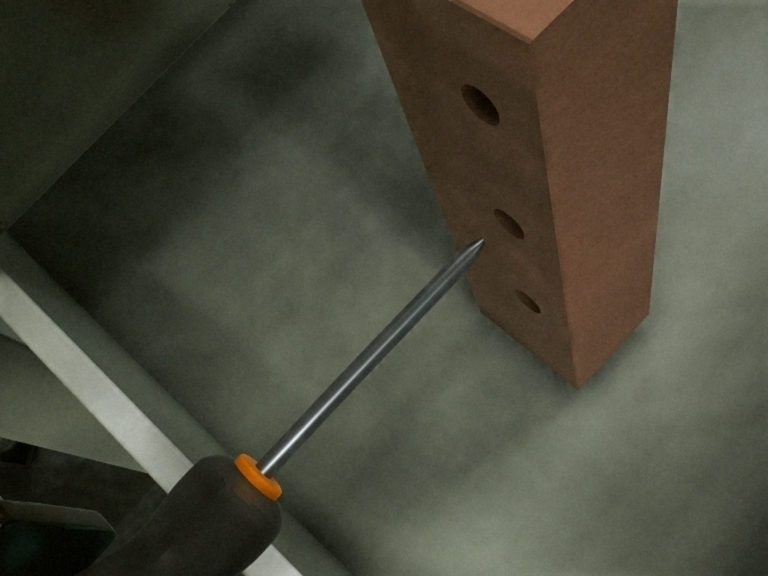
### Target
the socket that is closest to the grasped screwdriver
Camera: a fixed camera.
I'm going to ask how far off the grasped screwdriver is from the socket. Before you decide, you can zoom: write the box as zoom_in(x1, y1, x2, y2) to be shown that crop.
zoom_in(380, 180, 550, 350)
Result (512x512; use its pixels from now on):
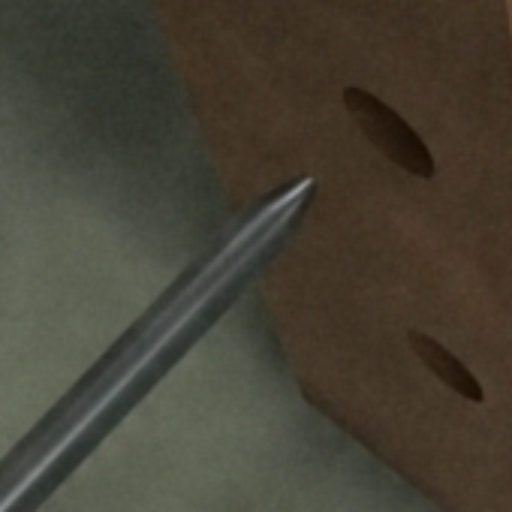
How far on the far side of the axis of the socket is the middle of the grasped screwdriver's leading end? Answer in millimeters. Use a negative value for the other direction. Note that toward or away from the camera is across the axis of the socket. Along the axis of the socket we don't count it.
-2.4
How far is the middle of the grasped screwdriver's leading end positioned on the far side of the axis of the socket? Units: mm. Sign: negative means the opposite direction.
-2.4
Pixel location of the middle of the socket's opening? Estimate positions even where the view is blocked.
(388, 132)
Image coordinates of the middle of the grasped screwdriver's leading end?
(310, 180)
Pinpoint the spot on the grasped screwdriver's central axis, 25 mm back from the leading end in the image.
(80, 423)
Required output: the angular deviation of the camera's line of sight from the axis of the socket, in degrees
72.3°
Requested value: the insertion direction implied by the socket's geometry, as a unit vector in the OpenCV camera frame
[0.70, -0.70, 0.14]
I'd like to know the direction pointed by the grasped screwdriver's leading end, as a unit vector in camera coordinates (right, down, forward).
[0.69, -0.72, 0.13]
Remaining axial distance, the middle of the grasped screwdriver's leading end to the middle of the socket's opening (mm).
7.6 mm
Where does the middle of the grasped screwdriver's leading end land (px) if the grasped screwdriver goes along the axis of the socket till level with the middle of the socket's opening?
(379, 110)
